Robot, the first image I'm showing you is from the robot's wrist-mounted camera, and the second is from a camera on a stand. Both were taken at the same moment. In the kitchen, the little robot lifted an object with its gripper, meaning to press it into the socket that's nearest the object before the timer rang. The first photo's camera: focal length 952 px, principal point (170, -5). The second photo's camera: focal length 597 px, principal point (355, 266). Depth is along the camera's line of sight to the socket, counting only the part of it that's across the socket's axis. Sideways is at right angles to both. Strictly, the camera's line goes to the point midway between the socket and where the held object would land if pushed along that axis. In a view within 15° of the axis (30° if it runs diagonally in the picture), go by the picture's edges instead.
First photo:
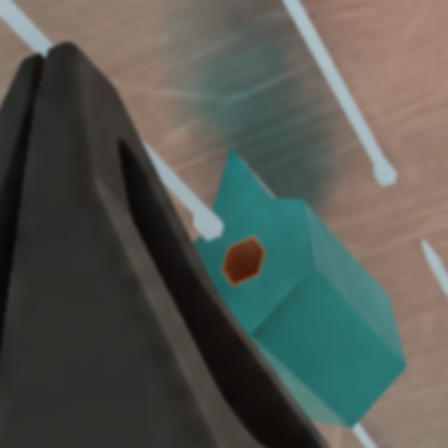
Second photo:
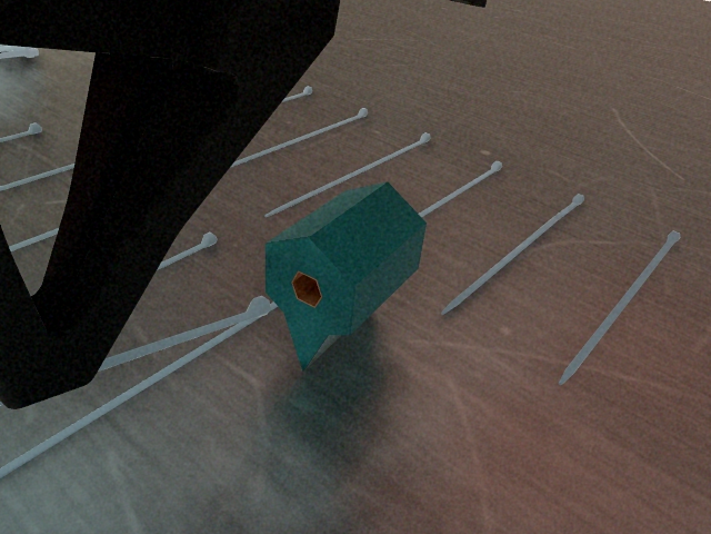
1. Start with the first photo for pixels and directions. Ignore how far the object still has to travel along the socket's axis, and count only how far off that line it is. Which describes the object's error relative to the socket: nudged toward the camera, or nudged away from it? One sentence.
It's nudged toward the camera.

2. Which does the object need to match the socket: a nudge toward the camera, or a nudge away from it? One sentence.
It needs a nudge away from the camera.

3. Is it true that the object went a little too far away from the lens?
No

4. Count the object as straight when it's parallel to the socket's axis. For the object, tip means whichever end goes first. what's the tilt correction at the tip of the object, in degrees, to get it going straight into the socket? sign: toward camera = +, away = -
+16°

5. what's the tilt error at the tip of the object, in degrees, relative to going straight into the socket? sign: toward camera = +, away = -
-16°

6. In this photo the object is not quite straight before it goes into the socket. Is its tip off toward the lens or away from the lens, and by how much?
Away from the lens, 16°
